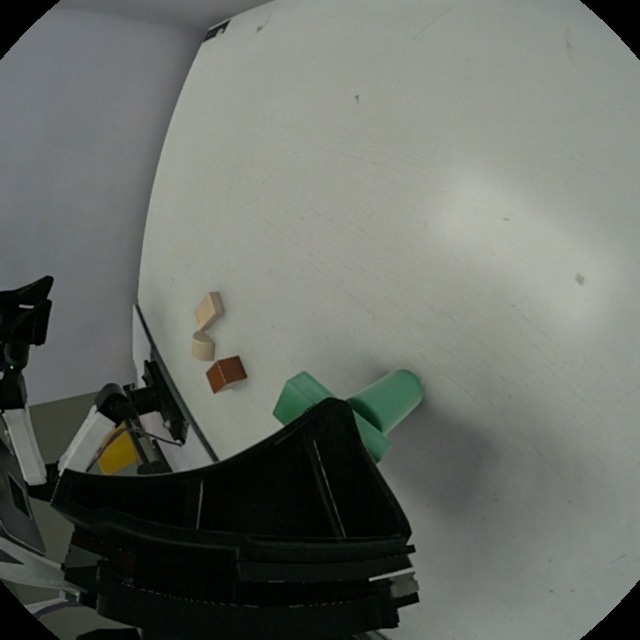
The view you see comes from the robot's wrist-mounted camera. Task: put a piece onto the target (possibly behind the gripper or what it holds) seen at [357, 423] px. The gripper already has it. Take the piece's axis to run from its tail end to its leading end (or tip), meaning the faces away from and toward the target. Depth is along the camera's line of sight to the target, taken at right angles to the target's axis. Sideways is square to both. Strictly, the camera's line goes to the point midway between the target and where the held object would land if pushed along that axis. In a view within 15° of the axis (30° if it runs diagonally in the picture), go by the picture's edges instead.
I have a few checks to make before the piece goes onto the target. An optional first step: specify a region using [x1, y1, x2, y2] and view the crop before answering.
[270, 330, 450, 510]
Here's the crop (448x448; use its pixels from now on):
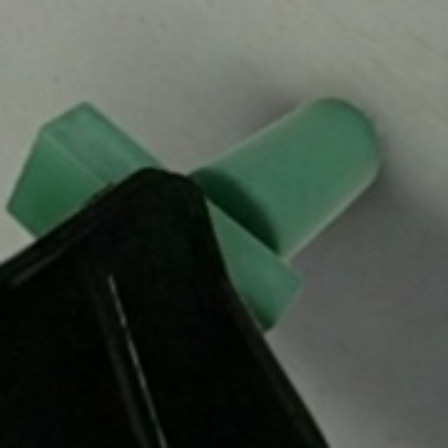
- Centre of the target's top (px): (218, 232)
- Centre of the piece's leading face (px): (166, 227)
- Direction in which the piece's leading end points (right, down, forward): [0.57, -0.24, 0.79]
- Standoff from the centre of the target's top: 9.5 mm
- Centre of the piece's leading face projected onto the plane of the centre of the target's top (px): (191, 211)
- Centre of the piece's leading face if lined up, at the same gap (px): (194, 249)
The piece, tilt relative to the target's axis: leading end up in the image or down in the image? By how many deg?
8 degrees up
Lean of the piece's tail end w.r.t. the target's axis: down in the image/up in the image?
Down
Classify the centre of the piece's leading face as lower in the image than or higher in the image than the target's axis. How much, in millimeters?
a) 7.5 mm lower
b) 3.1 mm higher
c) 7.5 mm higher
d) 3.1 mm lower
c
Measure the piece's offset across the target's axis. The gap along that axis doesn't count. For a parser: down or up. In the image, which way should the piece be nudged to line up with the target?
down
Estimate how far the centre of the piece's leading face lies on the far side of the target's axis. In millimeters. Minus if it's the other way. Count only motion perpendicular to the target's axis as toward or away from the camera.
+3.4
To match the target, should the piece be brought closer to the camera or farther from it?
Closer
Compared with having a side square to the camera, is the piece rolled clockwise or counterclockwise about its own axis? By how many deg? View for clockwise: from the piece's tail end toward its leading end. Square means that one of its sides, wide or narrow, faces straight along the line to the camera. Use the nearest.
8 degrees counterclockwise
